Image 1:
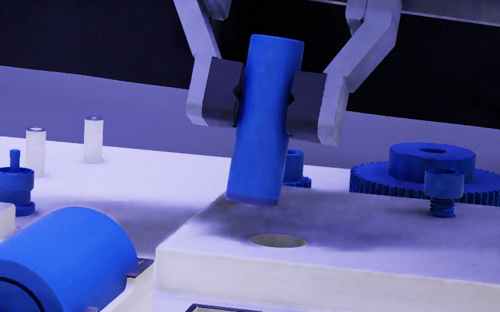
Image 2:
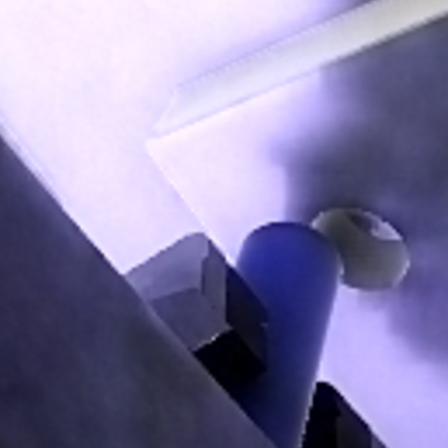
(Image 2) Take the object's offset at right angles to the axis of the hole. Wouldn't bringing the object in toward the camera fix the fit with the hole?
No
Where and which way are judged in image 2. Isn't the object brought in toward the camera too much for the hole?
Yes
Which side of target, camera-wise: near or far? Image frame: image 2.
Near.
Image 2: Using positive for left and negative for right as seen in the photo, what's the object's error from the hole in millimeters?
+8.4 mm
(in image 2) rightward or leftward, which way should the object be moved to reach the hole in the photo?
rightward
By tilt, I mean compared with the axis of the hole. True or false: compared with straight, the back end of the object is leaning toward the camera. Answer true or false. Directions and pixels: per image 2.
true
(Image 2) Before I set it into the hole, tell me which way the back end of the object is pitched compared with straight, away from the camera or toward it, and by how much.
Toward the camera by 6°
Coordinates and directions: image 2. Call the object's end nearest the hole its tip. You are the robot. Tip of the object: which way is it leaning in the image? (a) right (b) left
b
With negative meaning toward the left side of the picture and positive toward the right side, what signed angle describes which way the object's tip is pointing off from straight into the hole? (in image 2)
-8°
